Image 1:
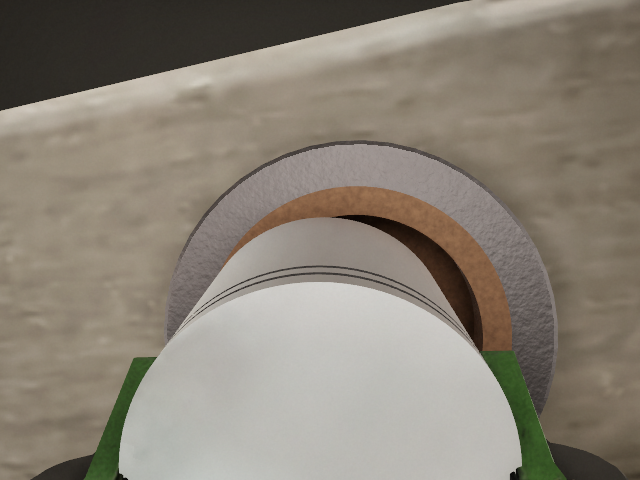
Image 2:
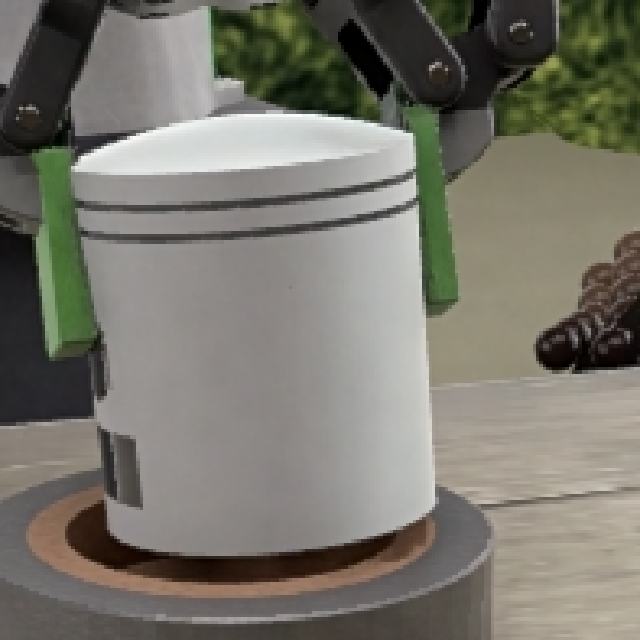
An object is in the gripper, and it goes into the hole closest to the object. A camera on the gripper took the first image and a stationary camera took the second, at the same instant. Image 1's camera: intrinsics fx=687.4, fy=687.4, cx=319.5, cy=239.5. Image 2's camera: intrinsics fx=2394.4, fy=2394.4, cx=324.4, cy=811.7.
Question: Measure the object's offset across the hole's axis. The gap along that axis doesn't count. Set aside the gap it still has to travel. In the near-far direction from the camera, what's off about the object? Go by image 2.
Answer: It's too far from the camera.
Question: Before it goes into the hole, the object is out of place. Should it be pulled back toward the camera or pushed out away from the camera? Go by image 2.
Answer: Pulled back
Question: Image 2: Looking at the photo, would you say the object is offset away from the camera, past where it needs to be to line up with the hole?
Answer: Yes
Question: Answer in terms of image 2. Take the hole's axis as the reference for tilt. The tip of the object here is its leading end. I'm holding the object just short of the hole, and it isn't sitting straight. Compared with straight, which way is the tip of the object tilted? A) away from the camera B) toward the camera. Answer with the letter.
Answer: B
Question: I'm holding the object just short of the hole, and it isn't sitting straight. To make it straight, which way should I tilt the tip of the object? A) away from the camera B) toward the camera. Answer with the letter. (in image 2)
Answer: A
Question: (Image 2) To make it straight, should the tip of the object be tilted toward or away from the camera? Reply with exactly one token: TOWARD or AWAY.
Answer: AWAY
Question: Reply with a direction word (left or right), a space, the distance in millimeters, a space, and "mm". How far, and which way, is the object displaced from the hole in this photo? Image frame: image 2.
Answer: right 8.5 mm
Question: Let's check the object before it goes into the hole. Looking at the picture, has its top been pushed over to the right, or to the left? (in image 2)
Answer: Left
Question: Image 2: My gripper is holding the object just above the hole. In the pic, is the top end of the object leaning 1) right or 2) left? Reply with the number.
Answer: 2
